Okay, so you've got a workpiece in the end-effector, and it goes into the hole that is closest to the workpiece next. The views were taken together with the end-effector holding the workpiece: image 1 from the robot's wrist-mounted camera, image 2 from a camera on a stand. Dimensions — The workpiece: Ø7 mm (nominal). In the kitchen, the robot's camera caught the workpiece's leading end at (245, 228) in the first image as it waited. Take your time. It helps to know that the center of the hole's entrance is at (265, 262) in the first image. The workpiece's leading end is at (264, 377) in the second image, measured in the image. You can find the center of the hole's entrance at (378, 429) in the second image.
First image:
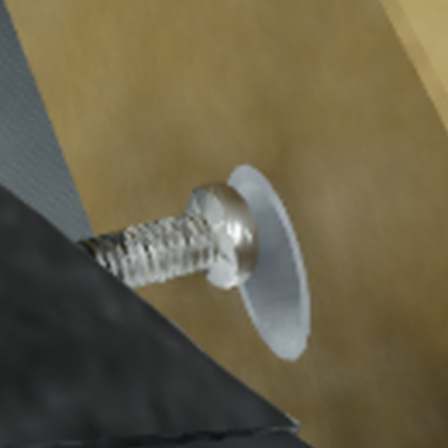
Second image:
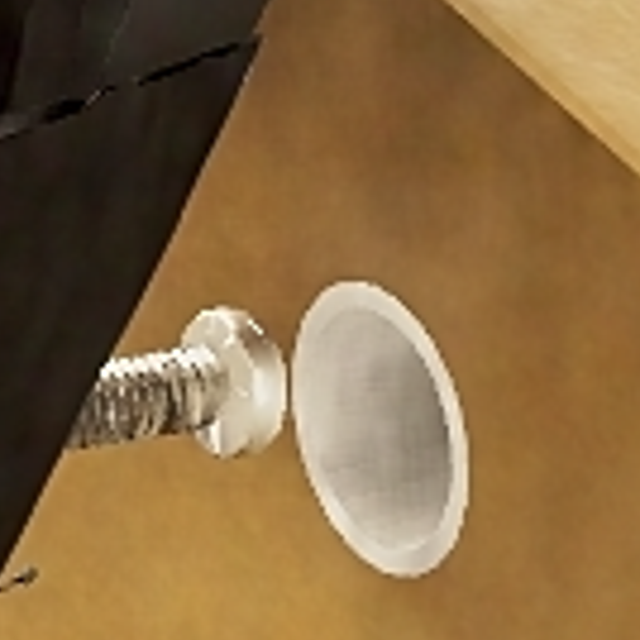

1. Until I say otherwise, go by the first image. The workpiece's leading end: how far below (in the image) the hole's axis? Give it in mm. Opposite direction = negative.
-3
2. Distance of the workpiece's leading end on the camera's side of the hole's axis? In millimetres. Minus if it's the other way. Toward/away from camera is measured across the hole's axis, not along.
+5
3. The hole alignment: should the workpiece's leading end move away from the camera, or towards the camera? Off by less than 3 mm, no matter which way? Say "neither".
Away
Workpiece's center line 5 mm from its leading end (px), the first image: (177, 245)
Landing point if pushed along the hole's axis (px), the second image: (309, 366)
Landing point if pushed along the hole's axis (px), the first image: (281, 219)
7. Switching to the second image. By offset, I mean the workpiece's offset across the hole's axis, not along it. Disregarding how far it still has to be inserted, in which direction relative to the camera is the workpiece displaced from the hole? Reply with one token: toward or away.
away
